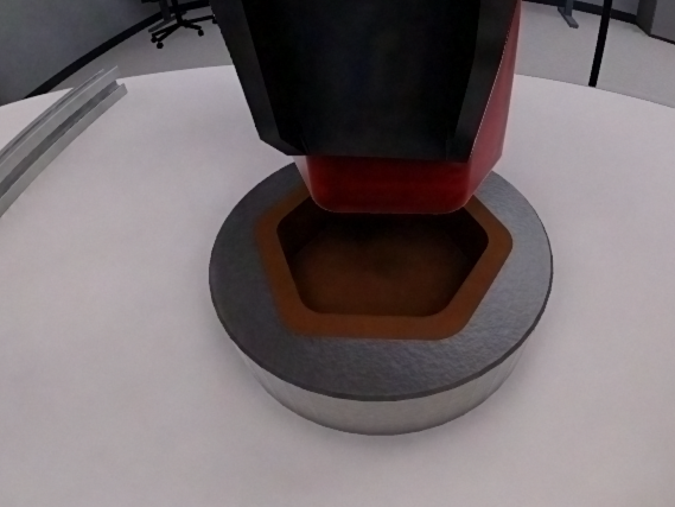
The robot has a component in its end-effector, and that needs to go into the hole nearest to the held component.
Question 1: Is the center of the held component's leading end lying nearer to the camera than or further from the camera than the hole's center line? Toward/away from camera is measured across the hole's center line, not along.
further
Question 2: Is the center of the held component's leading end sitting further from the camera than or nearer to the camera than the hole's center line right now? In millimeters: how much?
9.1 mm further
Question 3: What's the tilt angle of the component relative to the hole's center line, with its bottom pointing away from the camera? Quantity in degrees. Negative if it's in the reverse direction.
0
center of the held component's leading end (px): (392, 151)
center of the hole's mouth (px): (379, 232)
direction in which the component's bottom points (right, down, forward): [0.09, 0.63, 0.77]
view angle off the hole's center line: 46 degrees
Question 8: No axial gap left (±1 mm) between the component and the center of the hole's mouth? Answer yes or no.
no
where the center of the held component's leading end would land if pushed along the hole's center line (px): (393, 203)
